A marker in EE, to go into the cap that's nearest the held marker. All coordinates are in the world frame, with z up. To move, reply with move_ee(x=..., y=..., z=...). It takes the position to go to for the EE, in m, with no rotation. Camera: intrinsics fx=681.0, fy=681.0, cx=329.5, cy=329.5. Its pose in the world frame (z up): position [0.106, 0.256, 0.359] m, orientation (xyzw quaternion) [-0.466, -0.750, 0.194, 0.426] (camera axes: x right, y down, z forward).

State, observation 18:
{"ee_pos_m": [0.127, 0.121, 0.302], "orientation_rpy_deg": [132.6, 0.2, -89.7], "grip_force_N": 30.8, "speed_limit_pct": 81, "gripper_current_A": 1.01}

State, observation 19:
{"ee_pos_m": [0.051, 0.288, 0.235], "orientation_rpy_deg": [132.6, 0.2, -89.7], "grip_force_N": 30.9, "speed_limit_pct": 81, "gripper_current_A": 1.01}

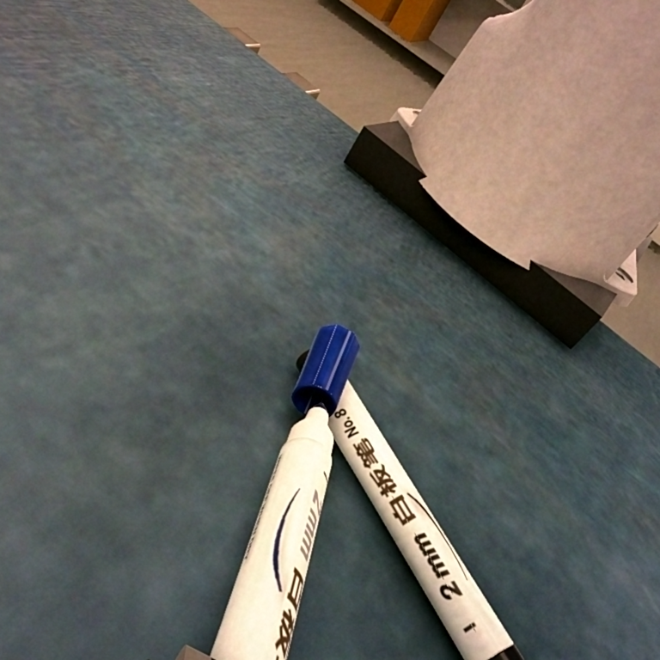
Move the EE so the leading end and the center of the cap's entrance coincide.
move_ee(x=0.048, y=0.286, z=0.232)
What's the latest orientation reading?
[132.6, 0.2, -89.7]
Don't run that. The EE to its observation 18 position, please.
move_ee(x=0.127, y=0.121, z=0.302)
